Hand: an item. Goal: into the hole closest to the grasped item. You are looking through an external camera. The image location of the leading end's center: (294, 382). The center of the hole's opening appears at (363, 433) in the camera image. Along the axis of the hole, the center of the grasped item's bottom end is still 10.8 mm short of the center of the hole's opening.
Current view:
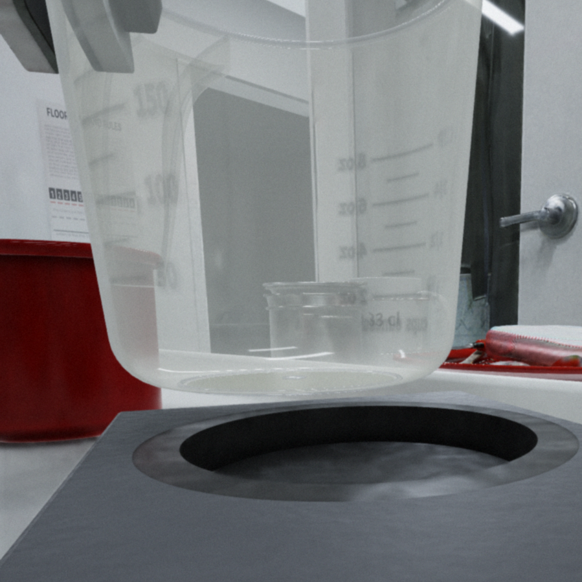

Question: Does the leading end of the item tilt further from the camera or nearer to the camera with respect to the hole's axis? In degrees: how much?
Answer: 1 deg nearer

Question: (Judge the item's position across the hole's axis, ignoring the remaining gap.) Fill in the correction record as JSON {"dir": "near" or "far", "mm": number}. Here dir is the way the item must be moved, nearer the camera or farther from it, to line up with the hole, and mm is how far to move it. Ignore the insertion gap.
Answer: {"dir": "near", "mm": 4.1}

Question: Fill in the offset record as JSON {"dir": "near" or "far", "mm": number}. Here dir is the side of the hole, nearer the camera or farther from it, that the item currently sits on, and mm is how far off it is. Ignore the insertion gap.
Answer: {"dir": "far", "mm": 4.1}
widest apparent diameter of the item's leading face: 277 px
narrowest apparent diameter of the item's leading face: 28 px
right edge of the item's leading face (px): (424, 379)
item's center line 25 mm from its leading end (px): (289, 262)
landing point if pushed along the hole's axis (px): (296, 431)
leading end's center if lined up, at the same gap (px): (362, 382)
